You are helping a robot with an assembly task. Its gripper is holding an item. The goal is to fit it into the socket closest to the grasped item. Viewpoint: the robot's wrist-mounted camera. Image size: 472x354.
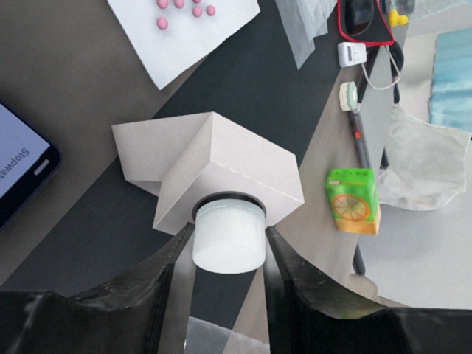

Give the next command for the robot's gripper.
Tilt the item's rear end 5° toward the viewer, pivoting on its leading end. Shift the item 0.0006 m to the left and 0.0018 m away from the viewer. Then push it straight in.
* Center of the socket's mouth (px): (229, 215)
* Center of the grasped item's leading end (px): (230, 218)
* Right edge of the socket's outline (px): (263, 215)
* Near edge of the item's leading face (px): (230, 198)
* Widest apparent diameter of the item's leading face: 69 px
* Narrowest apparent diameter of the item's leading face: 35 px
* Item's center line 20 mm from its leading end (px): (229, 259)
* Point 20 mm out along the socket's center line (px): (228, 253)
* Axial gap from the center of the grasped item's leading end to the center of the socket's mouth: 0.0031 m
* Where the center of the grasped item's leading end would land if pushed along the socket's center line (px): (230, 212)
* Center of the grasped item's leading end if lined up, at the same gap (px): (229, 220)
